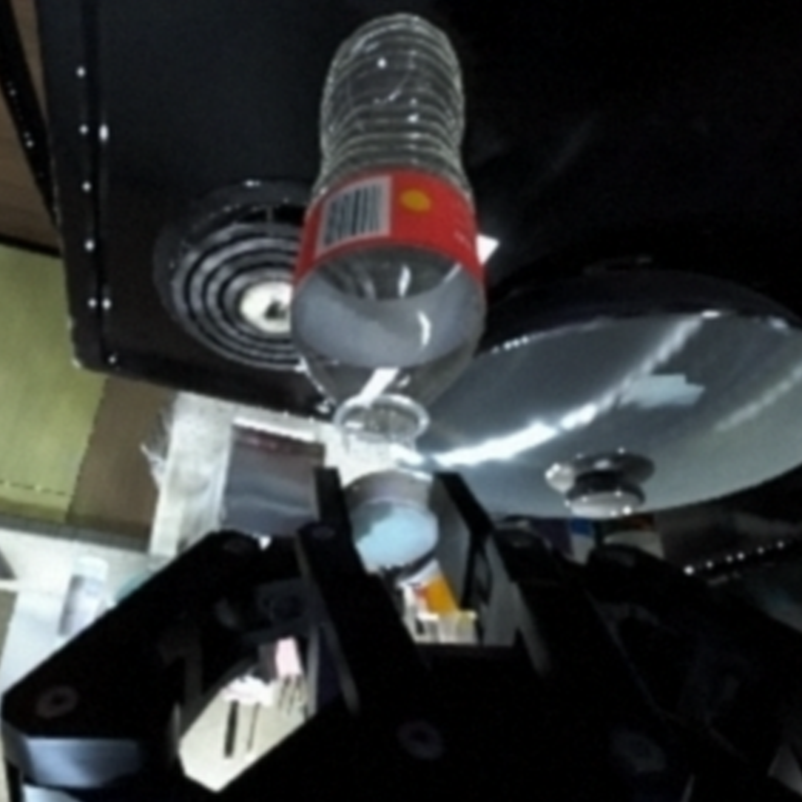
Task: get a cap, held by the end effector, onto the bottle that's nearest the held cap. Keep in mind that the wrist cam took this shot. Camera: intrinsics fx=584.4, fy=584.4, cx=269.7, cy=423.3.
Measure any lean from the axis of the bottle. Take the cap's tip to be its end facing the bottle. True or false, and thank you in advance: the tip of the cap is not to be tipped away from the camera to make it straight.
True
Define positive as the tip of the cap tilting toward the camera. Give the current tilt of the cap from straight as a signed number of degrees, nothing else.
-21
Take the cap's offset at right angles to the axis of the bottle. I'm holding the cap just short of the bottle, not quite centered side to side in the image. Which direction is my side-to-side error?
Rightward.
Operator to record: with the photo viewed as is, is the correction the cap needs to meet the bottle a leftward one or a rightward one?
Leftward
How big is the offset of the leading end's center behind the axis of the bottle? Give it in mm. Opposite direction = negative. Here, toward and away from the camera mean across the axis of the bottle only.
-2.5
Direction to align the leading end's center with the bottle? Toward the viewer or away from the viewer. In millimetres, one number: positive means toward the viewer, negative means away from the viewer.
-2.5
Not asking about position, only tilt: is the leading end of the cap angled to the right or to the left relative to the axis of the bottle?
Left
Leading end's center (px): (383, 505)
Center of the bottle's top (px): (378, 450)
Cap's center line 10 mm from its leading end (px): (388, 532)
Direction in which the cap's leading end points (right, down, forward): [0.02, -0.63, 0.78]
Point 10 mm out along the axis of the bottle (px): (378, 480)
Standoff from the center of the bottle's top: 18.7 mm
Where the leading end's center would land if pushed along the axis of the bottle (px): (384, 446)
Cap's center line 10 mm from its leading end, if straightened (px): (383, 539)
